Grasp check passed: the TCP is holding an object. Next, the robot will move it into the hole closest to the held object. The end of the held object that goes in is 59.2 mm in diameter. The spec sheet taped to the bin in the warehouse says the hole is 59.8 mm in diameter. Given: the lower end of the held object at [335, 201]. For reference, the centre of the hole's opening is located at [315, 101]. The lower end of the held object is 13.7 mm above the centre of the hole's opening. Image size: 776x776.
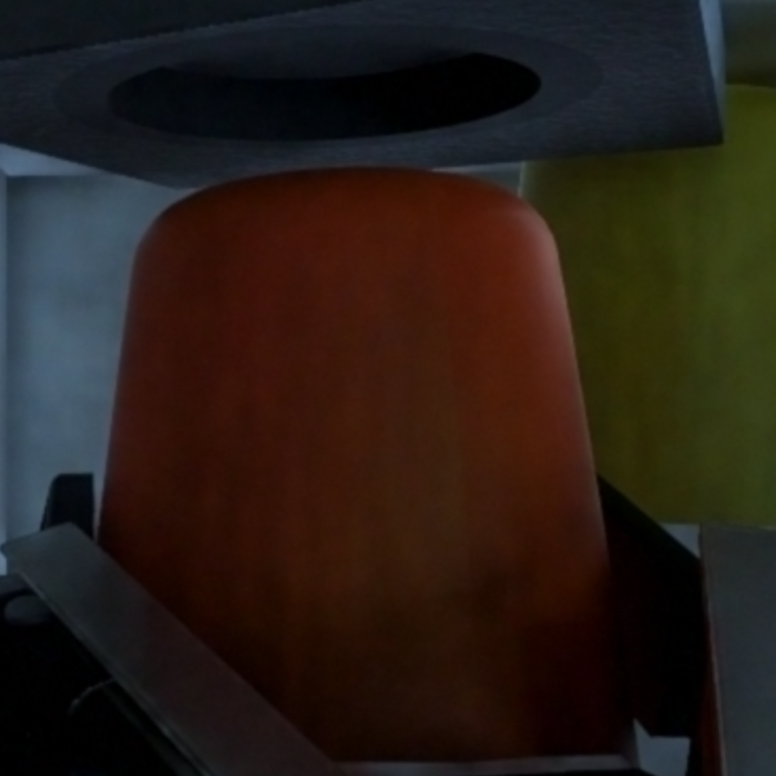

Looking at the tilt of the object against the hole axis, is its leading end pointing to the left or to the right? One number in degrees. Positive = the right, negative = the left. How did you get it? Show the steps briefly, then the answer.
Leading end at [335, 201]
50 mm back along its center line: [340, 550]
If it were straight, that would be at [335, 546]
The difference has a component of 4.9 px to the right
At about 7.15 px/mm, that's 4.9 / 7.15 = 0.7 mm
Its tail end leans asin(0.7 / 50) = 1° that way, so its leading end points to the left
Final answer: -1
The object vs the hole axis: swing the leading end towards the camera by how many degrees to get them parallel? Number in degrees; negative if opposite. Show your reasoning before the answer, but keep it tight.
Leading end at [335, 201]
50 mm back along its center line: [340, 550]
If it were straight, that would be at [335, 546]
The difference has a component of 6.0 px nearer to the camera
At about 1.34 px/mm, that's 6.0 / 1.34 = 4.5 mm
Its tail end leans asin(4.5 / 50) = 5° that way, so its leading end points further from the camera
Final answer: +5
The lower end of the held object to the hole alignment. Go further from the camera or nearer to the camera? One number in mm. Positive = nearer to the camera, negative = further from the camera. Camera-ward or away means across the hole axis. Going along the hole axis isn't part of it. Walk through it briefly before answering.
Leading end at [335, 201], hole at [315, 101]
Gap along the axis ≈ 13.7 mm
Pushed straight in, it lands at [335, 106]
Its miss has a component of 5.4 px further from the camera
Scale that way ≈ 1.51 px/mm
Offset = 5.4 / 1.51 = 3.6 mm
Final answer: +3.6
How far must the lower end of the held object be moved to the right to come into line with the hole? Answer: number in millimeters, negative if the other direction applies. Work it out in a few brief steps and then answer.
Leading end at [335, 201], hole at [315, 101]
Gap along the axis ≈ 13.7 mm
Pushed straight in, it lands at [335, 106]
Its miss has a component of 20.6 px to the right
Scale that way ≈ 7.11 px/mm
Offset = 20.6 / 7.11 = 2.9 mm
Final answer: -2.9
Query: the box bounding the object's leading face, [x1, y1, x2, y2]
[171, 158, 511, 232]
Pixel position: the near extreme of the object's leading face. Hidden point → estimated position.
[337, 158]
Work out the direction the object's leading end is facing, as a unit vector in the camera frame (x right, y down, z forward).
[0.01, -1.00, 0.09]
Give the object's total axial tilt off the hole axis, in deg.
5°
